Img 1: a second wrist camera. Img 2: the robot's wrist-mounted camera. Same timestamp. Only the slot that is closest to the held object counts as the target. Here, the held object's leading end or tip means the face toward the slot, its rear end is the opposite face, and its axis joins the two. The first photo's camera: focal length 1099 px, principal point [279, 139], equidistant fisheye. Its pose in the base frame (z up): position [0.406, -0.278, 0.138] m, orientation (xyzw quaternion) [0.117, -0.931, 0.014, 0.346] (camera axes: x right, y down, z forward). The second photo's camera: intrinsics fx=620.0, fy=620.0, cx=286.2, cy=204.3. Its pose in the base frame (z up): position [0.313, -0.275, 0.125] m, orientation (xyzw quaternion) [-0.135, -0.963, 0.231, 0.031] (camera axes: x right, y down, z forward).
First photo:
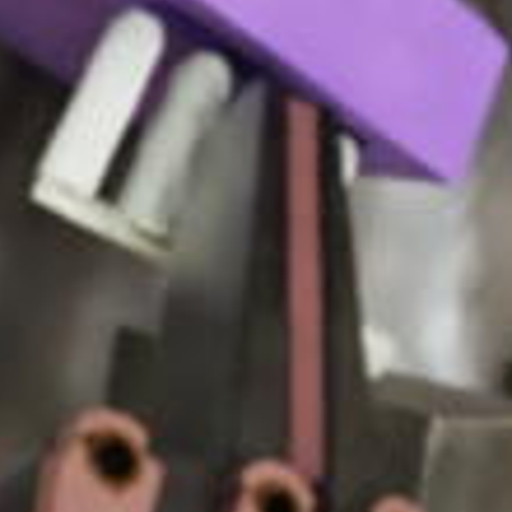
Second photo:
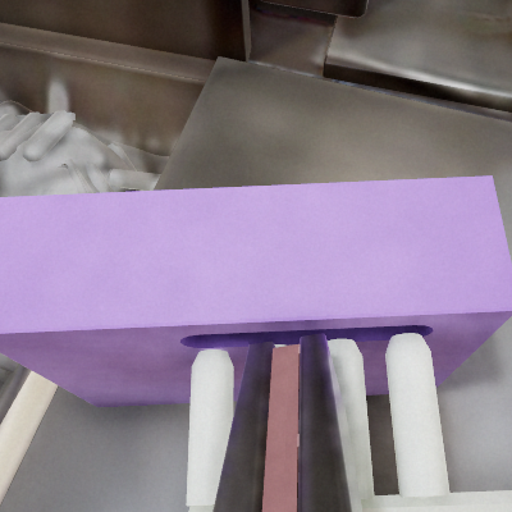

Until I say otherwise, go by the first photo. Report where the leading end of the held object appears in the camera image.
[244, 81]
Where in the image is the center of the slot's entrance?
[260, 77]
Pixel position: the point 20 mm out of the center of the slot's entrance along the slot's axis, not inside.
[210, 194]
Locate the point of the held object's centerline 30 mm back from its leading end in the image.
[167, 254]
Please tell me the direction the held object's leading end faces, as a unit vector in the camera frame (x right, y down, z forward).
[0.38, -0.89, 0.26]
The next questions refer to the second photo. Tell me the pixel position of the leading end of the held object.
[307, 345]
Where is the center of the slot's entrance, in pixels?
[306, 337]
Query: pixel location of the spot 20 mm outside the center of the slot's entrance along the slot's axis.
[312, 447]
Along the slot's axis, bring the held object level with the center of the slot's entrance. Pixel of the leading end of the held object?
[306, 342]
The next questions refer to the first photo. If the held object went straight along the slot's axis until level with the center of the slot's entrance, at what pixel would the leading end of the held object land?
[246, 77]
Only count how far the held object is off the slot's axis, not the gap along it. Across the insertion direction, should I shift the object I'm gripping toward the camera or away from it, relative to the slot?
I should shift it toward the camera.
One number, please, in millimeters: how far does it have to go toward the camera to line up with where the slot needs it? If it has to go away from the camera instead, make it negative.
+3.1 mm
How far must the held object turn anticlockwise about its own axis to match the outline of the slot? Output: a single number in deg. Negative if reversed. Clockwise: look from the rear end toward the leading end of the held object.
-11
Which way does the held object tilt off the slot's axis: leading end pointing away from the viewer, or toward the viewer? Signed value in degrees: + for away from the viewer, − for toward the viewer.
0
